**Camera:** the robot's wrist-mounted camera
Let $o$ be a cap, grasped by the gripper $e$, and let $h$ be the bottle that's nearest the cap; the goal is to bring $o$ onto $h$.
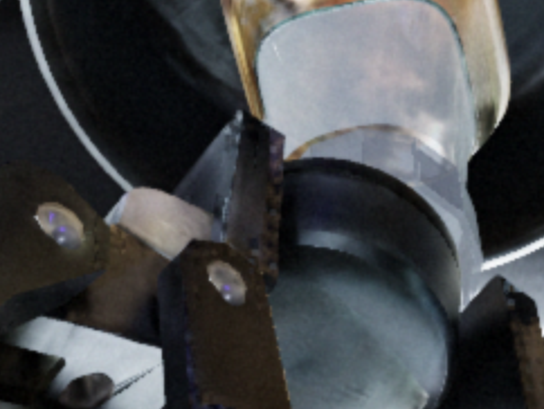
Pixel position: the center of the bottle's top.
x=373, y=270
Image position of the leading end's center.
x=336, y=262
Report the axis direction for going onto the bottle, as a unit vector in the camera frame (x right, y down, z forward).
[-0.01, -0.35, 0.94]
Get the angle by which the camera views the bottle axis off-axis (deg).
33.8°
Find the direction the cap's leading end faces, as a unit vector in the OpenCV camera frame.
[0.08, -0.44, 0.89]
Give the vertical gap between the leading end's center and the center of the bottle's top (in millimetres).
5 mm
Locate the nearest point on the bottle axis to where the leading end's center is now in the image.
x=373, y=288
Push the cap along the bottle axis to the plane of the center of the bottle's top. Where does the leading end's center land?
x=337, y=244
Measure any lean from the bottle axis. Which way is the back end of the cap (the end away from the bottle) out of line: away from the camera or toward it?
Away from the camera
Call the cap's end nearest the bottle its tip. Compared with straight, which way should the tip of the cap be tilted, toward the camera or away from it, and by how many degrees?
Away from the camera, 6.0°
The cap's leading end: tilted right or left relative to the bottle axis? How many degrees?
Right, 5.0°
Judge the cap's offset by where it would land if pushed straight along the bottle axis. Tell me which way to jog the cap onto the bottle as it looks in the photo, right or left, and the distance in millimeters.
Right, 6 millimeters
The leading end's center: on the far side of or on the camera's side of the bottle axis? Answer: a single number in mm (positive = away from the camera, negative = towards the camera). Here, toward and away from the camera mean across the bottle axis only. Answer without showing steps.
-5
